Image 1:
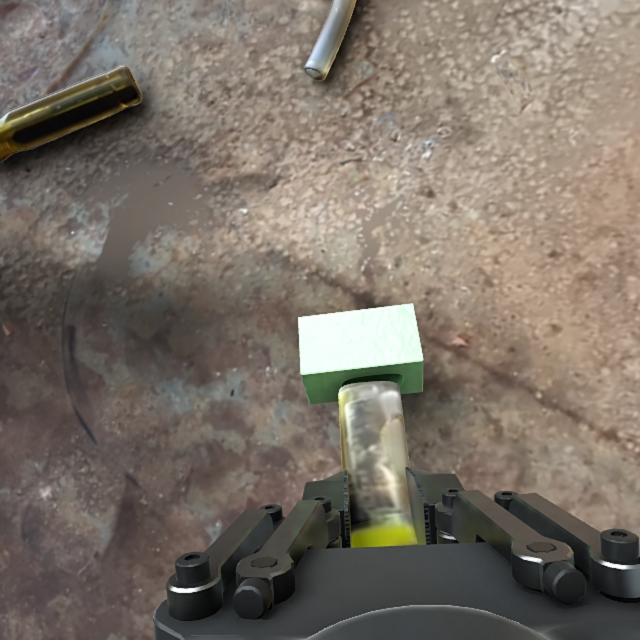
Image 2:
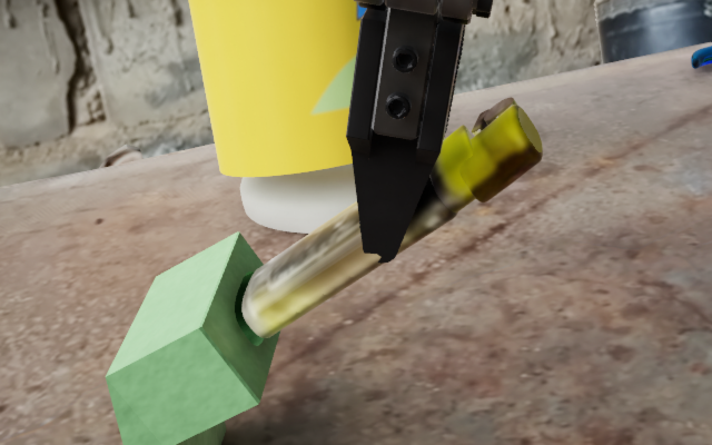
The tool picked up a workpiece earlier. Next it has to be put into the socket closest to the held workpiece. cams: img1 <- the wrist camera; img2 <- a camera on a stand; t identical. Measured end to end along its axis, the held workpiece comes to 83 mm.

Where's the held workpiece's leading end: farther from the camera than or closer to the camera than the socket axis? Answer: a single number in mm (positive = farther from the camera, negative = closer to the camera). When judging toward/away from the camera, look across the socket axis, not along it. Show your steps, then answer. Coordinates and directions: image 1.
Image 1: leading end at x=368, y=389, socket at x=372, y=383
Image 2: leading end at x=259, y=305, socket at x=253, y=307
Let g be the gap along the axis, d the offset away from image 1's camera, and s the offset to the right in image 1
s ≈ -2.0 mm
In image 1 it looks 1.9 mm out along the axis: 0.86 g + 0.52 d = 1.9
In image 2 it looks 0.2 mm across the axis (down is positive): 0.93 d - 0.38 s = 0.2
Solving: g = 2.6 mm, d = -0.6 mm
Answer: -0.6
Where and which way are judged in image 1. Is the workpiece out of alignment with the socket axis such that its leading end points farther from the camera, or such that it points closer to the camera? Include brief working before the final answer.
If it were straight, the workpiece would be seen about 59° from end-on
It's seen about 53° from end-on
Its rear end leans 59 - 53 = 6° closer to the camera, so its leading end points farther from the camera
Answer: farther
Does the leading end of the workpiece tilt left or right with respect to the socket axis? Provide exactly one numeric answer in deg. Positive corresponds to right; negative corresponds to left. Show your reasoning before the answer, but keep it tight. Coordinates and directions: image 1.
Leading end at x=368, y=389
50 mm back along its center line: x=380, y=504
If it were straight, that would be at x=382, y=511
The difference has a component of 1.3 px left
At about 2.87 px/mm, that's 1.3 / 2.87 = 0.5 mm
Its rear end leans asin(0.5 / 50) = 1° that way, so its leading end points right
Answer: 1
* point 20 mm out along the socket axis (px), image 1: x=378, y=428
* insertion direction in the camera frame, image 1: [-0.06, -0.79, 0.61]
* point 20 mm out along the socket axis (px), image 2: x=319, y=273
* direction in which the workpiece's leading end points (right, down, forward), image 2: [-0.77, 0.53, 0.36]
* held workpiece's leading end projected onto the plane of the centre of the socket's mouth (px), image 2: x=250, y=309
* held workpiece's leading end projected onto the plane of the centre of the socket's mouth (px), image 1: x=367, y=383
